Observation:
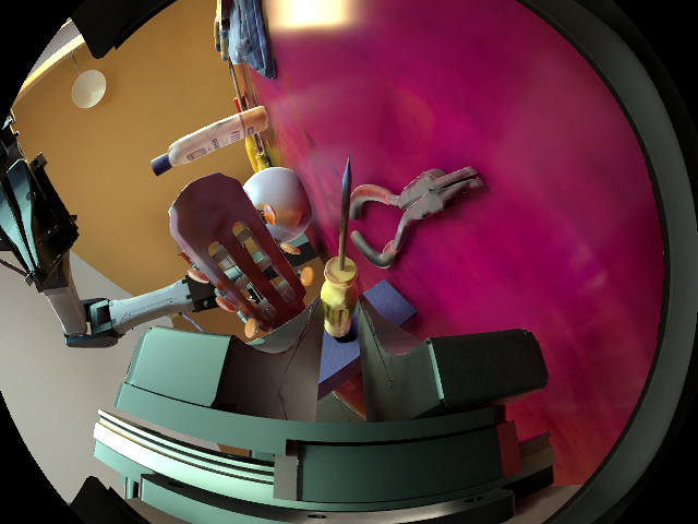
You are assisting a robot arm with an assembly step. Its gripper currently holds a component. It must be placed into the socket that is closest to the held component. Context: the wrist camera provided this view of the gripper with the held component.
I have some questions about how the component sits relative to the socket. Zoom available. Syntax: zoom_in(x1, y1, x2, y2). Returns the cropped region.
zoom_in(270, 260, 390, 380)
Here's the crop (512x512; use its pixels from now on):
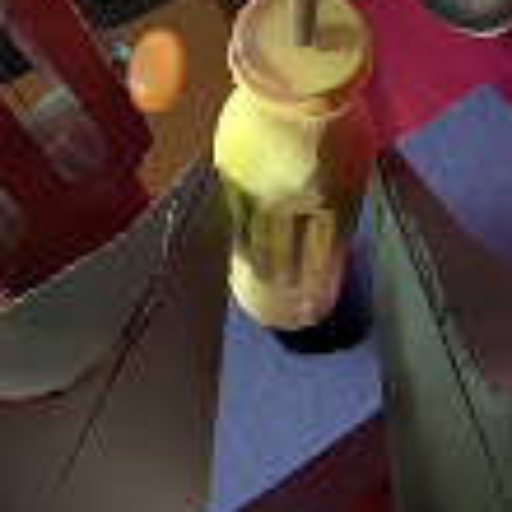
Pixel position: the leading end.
(286, 282)
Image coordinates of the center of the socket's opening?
(319, 299)
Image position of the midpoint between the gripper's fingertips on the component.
(296, 137)
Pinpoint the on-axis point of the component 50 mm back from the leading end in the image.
(297, 118)
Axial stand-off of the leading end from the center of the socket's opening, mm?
6.7 mm
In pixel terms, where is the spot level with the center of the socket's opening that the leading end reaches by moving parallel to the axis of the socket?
(291, 299)
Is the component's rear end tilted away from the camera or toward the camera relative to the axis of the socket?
Toward
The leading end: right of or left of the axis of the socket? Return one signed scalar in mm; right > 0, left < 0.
-4.6
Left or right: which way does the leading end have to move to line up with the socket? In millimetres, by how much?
Right, 4.6 mm
